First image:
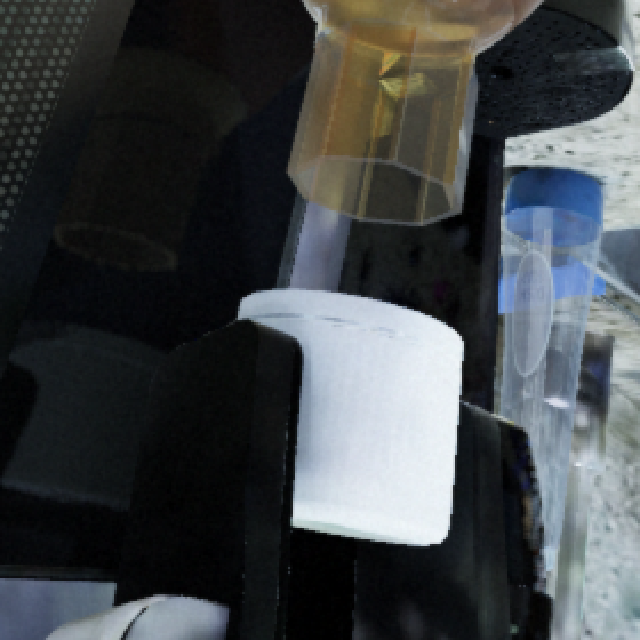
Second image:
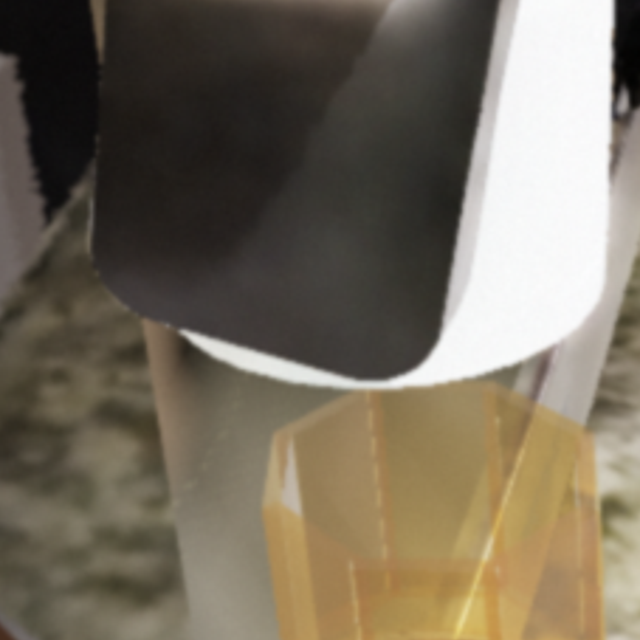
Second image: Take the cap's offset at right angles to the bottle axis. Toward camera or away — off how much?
1 mm toward the camera.
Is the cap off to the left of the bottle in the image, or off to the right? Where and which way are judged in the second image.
It's off to the left.
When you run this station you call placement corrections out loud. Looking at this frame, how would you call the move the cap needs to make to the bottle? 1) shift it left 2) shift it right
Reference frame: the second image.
2
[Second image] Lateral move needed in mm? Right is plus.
2 mm
